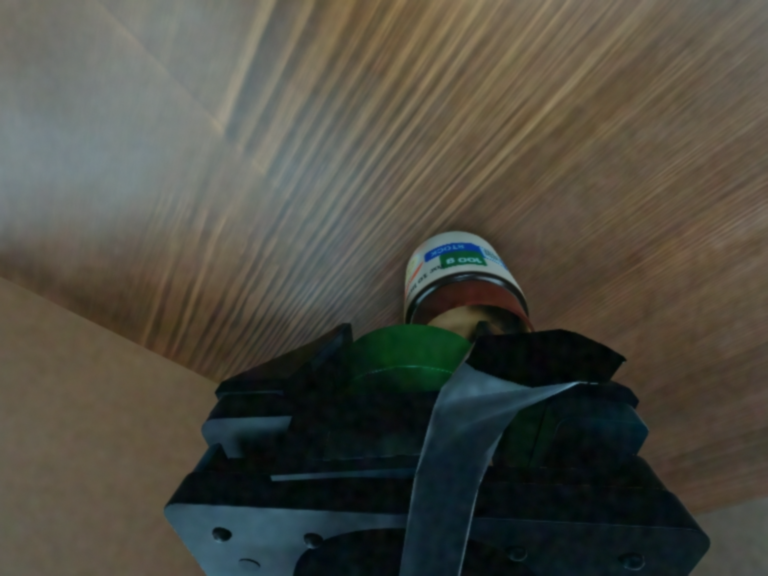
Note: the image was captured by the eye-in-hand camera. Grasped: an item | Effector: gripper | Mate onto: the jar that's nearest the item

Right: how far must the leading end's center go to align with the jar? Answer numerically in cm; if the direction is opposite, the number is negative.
+3.0
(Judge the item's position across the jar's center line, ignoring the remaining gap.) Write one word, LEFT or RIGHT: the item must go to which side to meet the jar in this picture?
RIGHT
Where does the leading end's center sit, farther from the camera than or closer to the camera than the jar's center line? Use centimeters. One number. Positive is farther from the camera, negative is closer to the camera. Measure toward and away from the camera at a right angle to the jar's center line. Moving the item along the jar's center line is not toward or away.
+0.1
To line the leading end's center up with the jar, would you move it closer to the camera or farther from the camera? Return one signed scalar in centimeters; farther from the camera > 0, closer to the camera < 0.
-0.1
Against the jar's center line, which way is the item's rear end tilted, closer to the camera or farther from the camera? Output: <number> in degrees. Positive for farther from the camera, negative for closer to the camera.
+7
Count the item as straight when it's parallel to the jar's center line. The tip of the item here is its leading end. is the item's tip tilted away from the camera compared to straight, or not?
no
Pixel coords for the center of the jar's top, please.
[472, 351]
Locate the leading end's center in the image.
[411, 374]
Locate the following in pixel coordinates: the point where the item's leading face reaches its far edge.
[421, 411]
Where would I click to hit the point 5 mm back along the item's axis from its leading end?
[411, 383]
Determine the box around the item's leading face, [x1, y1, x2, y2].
[342, 323, 485, 411]
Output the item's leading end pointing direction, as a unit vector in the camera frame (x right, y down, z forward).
[0.07, -0.62, 0.78]
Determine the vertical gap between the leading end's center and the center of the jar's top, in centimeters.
1.0 cm
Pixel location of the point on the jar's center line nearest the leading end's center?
[476, 367]
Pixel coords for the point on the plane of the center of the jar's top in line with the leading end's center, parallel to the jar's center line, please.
[411, 358]
